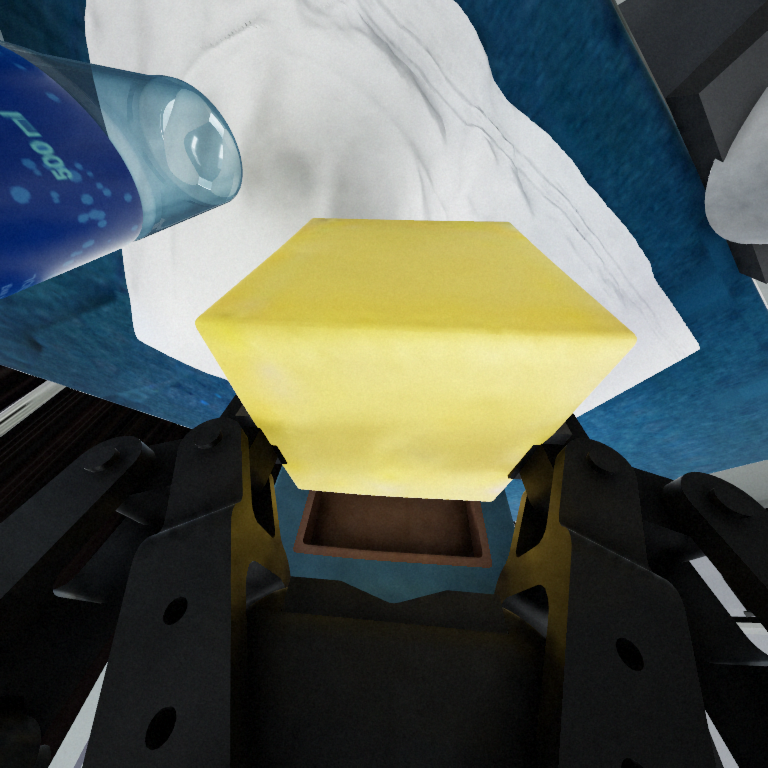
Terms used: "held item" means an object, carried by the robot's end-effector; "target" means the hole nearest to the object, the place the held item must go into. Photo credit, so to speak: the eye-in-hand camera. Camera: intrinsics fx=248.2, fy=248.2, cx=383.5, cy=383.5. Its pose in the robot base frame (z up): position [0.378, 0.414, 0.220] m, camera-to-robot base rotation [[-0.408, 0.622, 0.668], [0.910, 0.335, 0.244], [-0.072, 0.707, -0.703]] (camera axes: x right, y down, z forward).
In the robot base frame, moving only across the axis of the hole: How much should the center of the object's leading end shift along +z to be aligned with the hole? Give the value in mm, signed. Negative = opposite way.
7.6
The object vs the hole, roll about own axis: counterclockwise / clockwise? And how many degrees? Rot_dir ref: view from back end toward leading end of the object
0 degrees
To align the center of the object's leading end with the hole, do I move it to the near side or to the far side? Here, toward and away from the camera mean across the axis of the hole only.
Near side
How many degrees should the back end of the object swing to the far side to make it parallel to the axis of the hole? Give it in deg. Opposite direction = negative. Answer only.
0
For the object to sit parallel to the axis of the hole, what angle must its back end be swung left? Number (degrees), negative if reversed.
0
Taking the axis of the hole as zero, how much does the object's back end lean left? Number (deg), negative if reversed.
0
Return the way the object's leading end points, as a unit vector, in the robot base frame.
[0.91, 0.41, 0.00]
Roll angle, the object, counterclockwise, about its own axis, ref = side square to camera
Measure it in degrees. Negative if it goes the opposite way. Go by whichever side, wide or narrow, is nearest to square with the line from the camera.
1
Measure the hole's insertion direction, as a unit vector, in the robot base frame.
[0.91, 0.41, 0.00]
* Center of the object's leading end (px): (396, 418)
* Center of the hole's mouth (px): (394, 466)
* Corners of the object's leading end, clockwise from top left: (336, 364), (463, 370), (493, 505), (297, 491)
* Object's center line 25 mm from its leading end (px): (399, 379)
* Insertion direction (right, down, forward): [0.01, 0.71, 0.71]
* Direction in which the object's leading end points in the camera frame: [0.00, 0.70, 0.71]
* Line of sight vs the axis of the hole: 26 degrees
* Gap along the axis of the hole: 31.4 mm
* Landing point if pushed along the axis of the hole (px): (395, 453)
